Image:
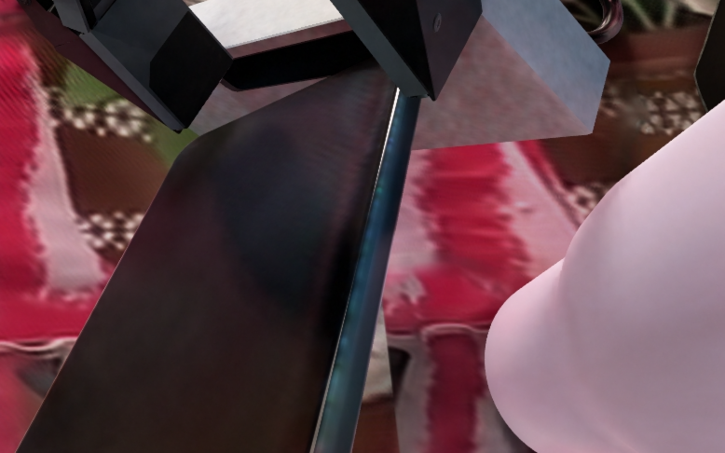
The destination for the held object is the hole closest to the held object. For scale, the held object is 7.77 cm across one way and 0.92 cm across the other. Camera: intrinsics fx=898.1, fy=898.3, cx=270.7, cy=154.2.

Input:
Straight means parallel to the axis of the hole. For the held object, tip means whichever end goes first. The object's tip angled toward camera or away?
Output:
away
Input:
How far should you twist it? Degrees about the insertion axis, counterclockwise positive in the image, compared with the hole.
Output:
+3
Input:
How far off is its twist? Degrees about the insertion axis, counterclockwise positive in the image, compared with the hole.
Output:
-3
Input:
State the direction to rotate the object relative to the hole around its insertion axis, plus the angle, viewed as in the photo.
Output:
counterclockwise, 3°
